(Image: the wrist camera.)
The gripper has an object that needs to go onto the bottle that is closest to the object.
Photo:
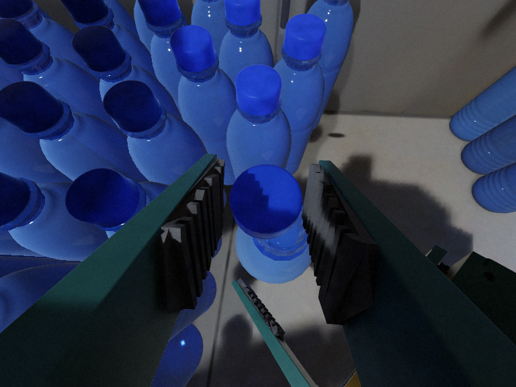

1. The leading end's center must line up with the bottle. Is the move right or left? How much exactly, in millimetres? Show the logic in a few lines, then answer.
Leading end at (265,206), bottle at (284,222)
Gap along the axis ≈ 3.6 mm
Pushed straight on, it lands at (265,208)
Its miss has a component of 19.0 px left
Scale that way ≈ 2.22 px/mm
Offset = 19.0 / 2.22 = 8.6 mm
So: right, 8.6 mm
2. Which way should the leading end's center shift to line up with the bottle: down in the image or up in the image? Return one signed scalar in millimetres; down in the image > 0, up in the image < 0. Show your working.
Leading end at (265,206), bottle at (284,222)
Gap along the axis ≈ 3.6 mm
Pushed straight on, it lands at (265,208)
Its miss has a component of 14.6 px up in the image
Scale that way ≈ 2.16 px/mm
Offset = 14.6 / 2.16 = 6.8 mm
So: 6.8
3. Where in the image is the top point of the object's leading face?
(265,176)
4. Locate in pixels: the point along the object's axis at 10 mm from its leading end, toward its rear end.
(265,198)
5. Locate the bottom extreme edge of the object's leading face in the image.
(265,239)
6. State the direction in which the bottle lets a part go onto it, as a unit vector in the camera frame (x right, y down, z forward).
[0.01, 0.34, 0.94]
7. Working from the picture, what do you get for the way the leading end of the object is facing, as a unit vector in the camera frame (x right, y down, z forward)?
[0.01, 0.35, 0.94]
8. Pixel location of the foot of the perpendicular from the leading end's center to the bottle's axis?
(285,221)
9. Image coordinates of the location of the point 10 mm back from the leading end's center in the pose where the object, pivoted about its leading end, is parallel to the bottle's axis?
(266,198)
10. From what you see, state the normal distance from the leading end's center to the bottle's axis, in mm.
10.9 mm
